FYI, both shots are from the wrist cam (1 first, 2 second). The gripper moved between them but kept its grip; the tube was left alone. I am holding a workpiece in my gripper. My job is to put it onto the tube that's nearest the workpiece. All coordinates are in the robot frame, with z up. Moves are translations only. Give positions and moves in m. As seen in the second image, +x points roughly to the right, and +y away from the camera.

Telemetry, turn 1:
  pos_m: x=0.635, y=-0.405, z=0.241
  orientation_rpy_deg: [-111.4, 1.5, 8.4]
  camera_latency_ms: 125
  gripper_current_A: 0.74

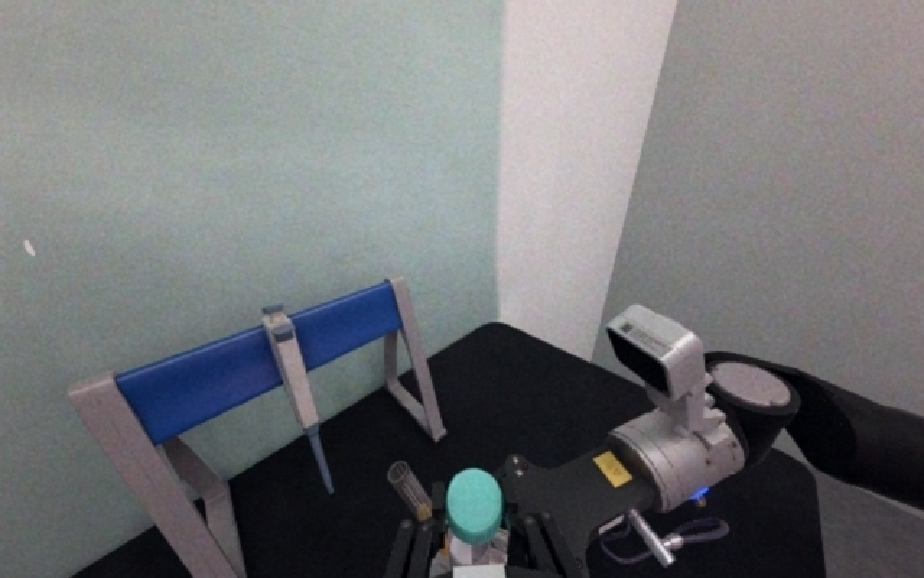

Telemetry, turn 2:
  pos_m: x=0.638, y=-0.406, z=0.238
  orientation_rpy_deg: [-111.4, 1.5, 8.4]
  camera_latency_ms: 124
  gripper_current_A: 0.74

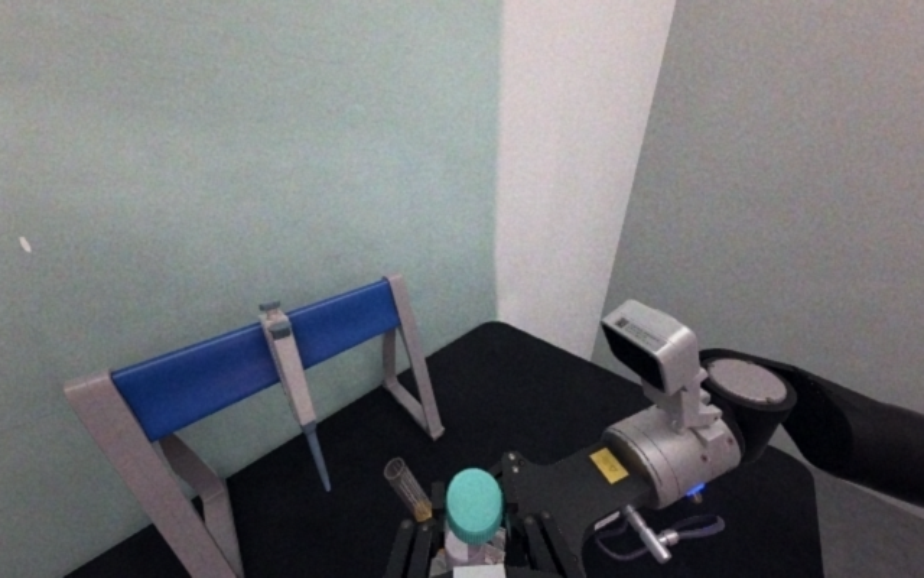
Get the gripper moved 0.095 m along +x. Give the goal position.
x=0.733, y=-0.406, z=0.238
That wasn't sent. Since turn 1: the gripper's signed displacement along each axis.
x=0.003, y=-0.001, z=-0.003
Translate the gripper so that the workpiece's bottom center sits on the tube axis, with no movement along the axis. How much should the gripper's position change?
x=-0.006, y=-0.002, z=0.000
